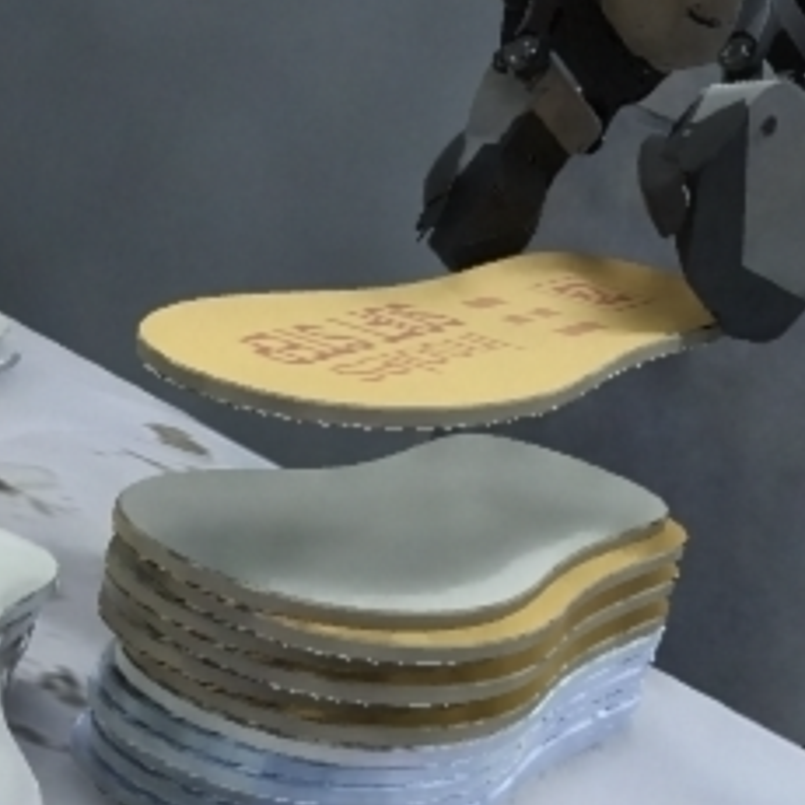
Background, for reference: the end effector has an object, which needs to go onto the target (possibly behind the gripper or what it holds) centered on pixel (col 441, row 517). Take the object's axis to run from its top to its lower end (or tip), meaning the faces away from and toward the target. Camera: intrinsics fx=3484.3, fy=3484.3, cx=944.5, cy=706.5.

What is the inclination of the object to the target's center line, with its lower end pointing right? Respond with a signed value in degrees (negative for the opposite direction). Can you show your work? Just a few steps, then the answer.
Lower end at (488, 346)
10 mm back along its center line: (496, 300)
If it were straight, that would be at (502, 302)
The difference has a component of 5.9 px left
At about 4.78 px/mm, that's 5.9 / 4.78 = 1.2 mm
Its top leans asin(1.2 / 10) = 7° that way, so its lower end points right
So: 7
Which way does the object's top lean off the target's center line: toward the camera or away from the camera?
Toward
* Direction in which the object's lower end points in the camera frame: [-0.20, 0.93, 0.30]
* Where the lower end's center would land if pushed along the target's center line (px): (437, 516)
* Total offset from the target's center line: 1.0 mm
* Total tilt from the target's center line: 7°
